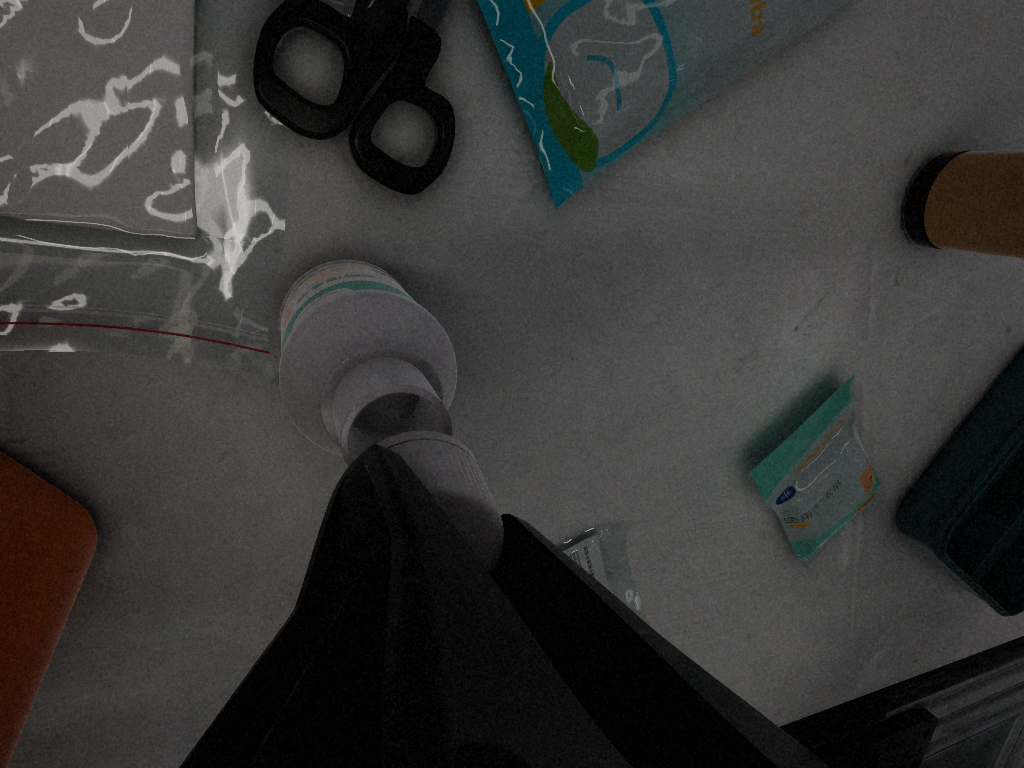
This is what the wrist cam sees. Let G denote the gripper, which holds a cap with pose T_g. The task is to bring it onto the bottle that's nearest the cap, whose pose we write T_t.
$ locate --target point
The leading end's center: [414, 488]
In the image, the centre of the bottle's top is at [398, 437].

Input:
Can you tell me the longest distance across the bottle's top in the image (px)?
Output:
115
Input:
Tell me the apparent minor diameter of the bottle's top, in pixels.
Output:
99
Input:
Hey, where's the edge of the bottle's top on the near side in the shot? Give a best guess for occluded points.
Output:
[377, 389]
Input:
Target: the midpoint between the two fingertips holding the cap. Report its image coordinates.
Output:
[470, 478]
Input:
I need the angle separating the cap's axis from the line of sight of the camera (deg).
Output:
37
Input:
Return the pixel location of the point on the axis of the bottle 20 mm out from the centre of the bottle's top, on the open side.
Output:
[419, 485]
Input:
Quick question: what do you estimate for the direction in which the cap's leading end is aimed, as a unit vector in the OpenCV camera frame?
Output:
[-0.31, -0.43, 0.85]
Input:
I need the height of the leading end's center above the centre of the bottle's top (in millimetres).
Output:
2.7
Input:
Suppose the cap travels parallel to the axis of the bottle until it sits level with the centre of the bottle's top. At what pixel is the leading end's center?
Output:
[411, 482]
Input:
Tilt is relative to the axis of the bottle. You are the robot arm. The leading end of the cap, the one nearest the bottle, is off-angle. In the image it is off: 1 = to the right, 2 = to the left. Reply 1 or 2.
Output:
1
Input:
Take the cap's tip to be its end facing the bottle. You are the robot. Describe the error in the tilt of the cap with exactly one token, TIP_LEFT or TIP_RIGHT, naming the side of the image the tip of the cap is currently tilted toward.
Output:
TIP_RIGHT
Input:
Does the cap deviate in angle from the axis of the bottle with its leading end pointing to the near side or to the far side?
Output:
Near side
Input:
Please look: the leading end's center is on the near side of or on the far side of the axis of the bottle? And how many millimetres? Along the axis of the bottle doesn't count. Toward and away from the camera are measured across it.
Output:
11.1 mm to the far side
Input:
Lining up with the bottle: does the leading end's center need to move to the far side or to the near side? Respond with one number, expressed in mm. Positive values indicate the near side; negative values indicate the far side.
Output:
+11.1
